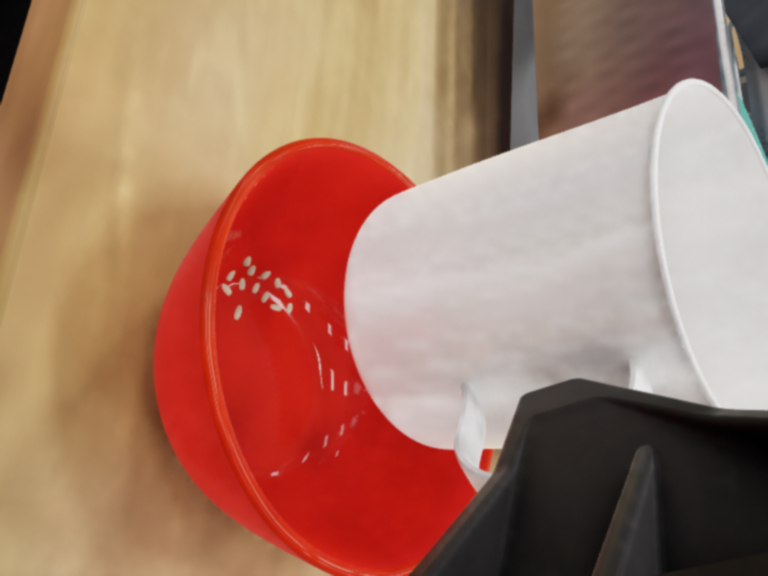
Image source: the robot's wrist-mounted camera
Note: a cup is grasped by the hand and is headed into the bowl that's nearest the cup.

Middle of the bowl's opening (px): [375, 352]
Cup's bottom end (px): [429, 319]
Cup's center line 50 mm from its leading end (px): [601, 285]
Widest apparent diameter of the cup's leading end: 251 px
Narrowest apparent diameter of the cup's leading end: 157 px
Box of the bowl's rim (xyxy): [214, 153, 488, 571]
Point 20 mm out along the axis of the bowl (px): [439, 338]
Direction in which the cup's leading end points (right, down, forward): [-0.73, 0.18, 0.66]
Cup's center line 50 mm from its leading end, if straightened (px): [607, 276]
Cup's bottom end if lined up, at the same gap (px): [400, 346]
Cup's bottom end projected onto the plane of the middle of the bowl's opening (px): [405, 325]
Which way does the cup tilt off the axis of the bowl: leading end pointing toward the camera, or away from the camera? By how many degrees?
Away, 4°
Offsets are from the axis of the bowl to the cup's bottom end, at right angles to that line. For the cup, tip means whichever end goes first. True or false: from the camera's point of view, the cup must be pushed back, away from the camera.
False
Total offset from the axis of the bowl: 16 mm
